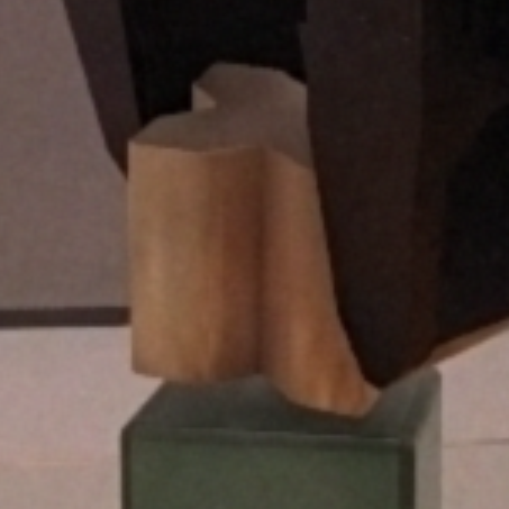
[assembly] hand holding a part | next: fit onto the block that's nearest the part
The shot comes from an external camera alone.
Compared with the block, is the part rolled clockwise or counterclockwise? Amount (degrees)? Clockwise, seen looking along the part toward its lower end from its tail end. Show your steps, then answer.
Across its lower end, its midline runs from (172, 321) to (402, 363)
Matched to the block, that would run from (167, 329) to (405, 354)
So it's rolled about 9° clockwise
Answer: 9 degrees clockwise
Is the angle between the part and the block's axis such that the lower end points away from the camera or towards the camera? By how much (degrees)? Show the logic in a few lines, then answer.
If it were straight, the part would be seen about 76° from end-on
It's seen about 62° from end-on
Its tail end leans 76 - 62 = 14° towards the camera, so its lower end points away from the camera
Answer: 14 degrees away
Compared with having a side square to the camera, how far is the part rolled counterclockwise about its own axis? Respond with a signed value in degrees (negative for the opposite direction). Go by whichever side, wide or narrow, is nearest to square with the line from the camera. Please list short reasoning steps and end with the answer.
Across its lower end, its midline runs from (172, 321) to (402, 363)
Square to the camera, that would run from (164, 338) to (406, 345)
So it's rolled about 18° clockwise
Answer: -18
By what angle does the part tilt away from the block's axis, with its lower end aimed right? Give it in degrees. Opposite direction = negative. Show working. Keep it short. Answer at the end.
Lower end at (284, 341)
20 mm back along its center line: (289, 162)
If it were straight, that would be at (283, 149)
The difference has a component of 5.8 px right
At about 10.05 px/mm, that's 5.8 / 10.05 = 0.6 mm
Its tail end leans asin(0.6 / 20) = 2° that way, so its lower end points left
Answer: -2
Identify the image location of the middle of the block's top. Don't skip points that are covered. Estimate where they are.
(287, 391)
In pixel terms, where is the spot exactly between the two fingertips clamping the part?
(334, 253)
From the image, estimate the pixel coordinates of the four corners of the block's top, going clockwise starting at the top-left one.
(181, 349), (442, 361), (415, 441), (116, 425)
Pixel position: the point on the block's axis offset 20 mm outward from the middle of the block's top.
(286, 200)
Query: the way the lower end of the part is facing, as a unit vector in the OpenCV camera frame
[0.02, 0.92, 0.39]
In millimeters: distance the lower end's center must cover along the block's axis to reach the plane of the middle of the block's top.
5.3 mm
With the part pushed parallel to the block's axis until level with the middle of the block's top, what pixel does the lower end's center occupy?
(285, 391)
